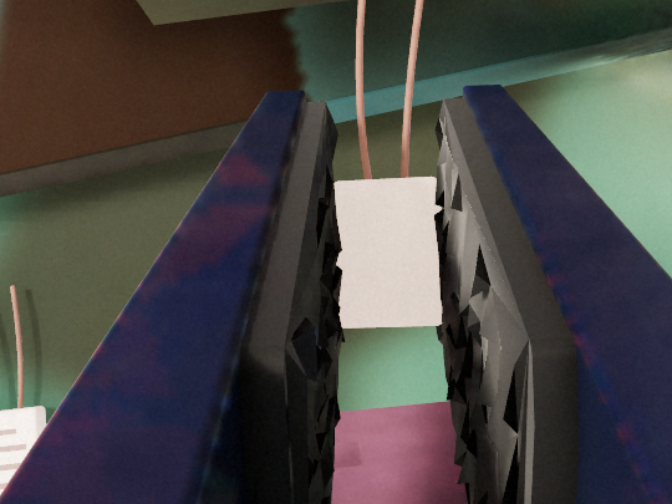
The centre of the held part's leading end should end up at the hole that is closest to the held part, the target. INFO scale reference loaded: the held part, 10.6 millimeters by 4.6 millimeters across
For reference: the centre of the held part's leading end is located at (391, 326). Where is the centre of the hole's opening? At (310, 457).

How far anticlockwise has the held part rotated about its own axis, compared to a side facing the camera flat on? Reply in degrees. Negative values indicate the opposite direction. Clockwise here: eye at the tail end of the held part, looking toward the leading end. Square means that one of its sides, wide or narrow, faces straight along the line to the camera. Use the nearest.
-7.2
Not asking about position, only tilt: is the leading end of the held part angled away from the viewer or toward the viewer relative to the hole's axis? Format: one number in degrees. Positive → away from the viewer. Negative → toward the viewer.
-18.3
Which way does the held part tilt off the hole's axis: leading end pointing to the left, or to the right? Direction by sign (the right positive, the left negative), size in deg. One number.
-4.4
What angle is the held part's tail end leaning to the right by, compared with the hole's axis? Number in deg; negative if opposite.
4.4
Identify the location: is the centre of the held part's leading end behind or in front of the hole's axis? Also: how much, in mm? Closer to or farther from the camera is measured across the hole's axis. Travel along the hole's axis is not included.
3 mm in front
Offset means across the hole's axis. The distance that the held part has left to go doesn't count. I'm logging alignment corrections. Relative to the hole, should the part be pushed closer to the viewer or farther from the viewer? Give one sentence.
It should be pushed farther from the viewer.
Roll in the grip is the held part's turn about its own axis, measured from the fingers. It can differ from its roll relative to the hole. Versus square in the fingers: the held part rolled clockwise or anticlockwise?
Clockwise
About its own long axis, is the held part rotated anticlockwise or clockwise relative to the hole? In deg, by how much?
9.0° clockwise
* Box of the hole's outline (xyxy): [254, 440, 364, 475]
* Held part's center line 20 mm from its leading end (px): (384, 127)
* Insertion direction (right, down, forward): [0.09, 0.97, 0.24]
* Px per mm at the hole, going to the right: 9.4
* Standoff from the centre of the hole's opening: 15 mm
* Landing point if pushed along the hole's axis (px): (404, 462)
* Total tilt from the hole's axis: 18.8°
